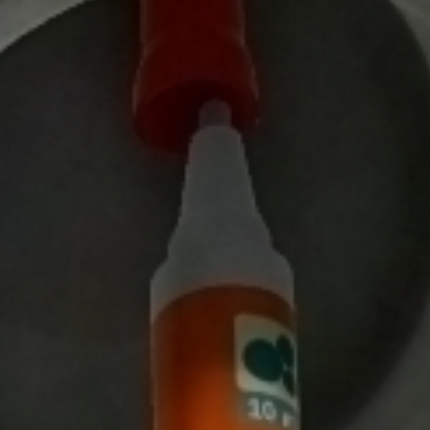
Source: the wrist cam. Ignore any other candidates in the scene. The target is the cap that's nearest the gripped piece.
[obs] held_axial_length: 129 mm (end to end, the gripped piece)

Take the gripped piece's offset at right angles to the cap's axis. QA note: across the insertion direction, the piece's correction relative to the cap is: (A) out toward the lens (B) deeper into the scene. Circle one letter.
B
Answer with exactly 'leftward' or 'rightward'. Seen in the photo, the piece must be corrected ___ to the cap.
leftward
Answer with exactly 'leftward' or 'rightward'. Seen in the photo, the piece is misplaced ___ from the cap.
rightward
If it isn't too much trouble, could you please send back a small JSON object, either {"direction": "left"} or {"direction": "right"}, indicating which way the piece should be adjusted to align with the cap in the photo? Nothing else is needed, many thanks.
{"direction": "left"}
